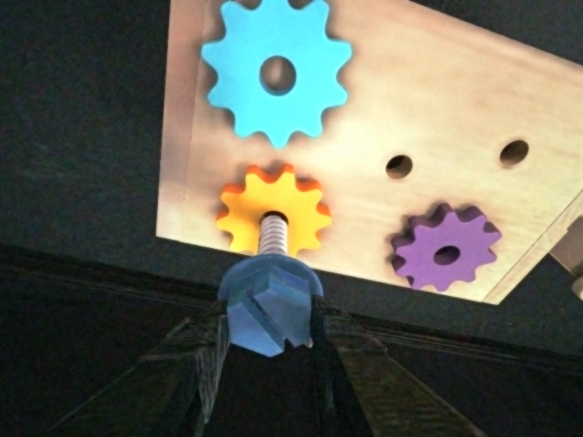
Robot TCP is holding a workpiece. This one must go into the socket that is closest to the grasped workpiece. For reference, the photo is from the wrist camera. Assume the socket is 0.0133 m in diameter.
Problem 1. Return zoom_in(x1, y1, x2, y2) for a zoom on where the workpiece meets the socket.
zoom_in(180, 190, 320, 330)
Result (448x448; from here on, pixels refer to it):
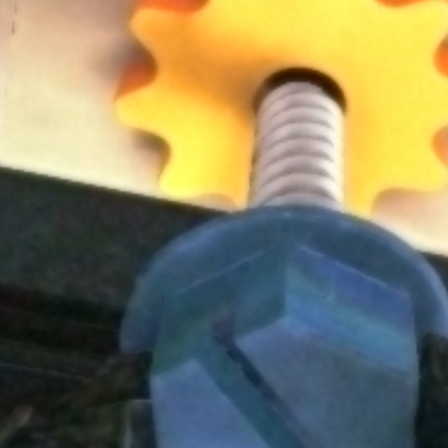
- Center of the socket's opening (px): [299, 106]
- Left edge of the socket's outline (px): [253, 104]
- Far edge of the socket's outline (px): [297, 143]
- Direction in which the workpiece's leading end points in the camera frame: [-0.03, -0.48, 0.88]
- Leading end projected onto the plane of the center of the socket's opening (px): [296, 105]
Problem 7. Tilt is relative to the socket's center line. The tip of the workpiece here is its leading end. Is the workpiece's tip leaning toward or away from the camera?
It's leaning away from the camera.
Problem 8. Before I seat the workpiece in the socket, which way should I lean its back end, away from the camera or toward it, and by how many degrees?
Away from the camera, by 5 degrees.
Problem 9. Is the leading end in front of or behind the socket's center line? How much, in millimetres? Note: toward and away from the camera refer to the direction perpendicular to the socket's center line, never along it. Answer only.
In front, 0.1 mm
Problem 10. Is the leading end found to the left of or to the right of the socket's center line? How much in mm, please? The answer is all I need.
Left, 0.5 mm
